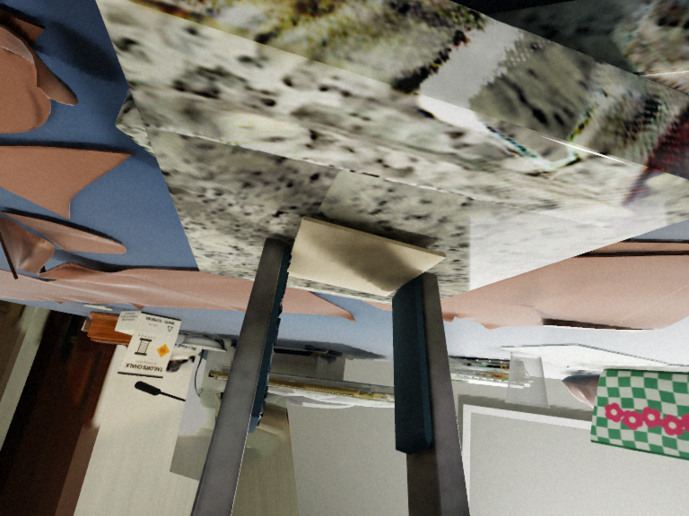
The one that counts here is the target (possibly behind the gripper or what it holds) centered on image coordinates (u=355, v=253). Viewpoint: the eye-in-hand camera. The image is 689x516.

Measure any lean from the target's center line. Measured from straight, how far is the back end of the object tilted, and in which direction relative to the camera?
3°, toward the camera
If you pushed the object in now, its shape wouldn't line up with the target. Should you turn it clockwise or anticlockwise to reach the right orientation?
Turn it clockwise.
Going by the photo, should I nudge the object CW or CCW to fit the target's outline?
Nudge it 2° CW.
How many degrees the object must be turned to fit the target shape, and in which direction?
2° clockwise
